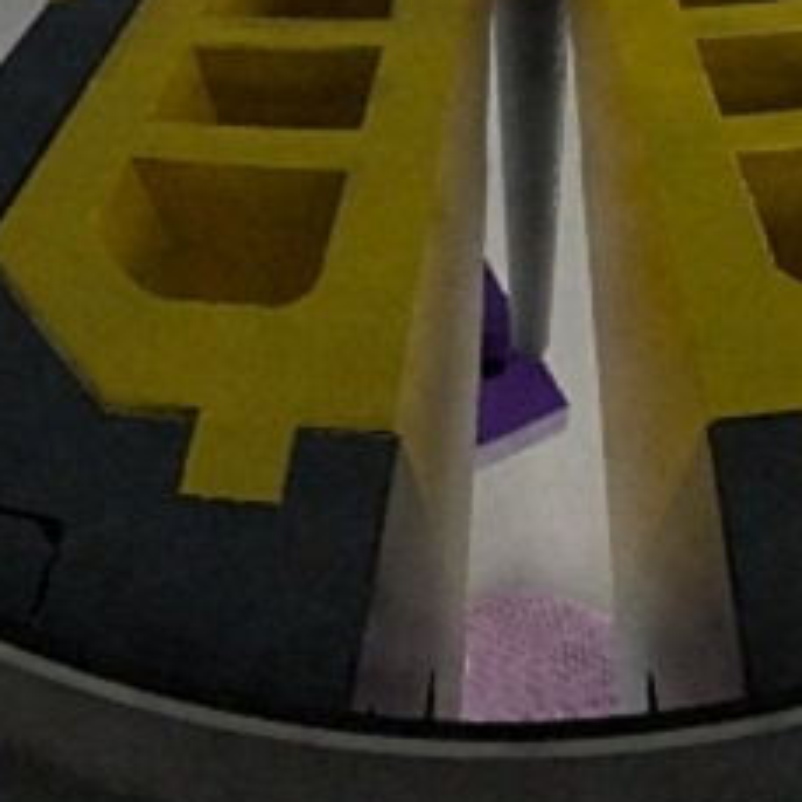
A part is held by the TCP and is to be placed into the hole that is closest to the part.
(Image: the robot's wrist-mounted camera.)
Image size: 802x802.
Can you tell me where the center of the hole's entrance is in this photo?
(486, 354)
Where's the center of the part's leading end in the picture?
(530, 343)
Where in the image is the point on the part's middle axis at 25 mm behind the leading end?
(530, 312)
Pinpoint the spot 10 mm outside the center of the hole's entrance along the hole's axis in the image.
(483, 345)
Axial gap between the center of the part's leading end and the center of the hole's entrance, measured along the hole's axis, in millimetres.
Unclear from nearly end-on: about 0 to 9 mm. A side view would help.
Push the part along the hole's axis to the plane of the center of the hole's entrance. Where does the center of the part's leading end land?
(530, 347)
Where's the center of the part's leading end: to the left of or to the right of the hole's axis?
Right
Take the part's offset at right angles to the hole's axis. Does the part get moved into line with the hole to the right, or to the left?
left
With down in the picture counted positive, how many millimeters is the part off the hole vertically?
-1 mm
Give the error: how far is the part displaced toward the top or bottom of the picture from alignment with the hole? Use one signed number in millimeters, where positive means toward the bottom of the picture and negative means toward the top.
-1 mm
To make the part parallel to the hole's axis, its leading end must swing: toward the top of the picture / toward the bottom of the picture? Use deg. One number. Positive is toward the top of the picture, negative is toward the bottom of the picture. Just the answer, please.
+1
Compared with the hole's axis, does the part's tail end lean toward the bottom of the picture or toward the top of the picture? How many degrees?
1° up
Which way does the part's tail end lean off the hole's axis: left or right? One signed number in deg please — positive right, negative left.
+1
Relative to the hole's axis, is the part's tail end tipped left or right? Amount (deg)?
1° right
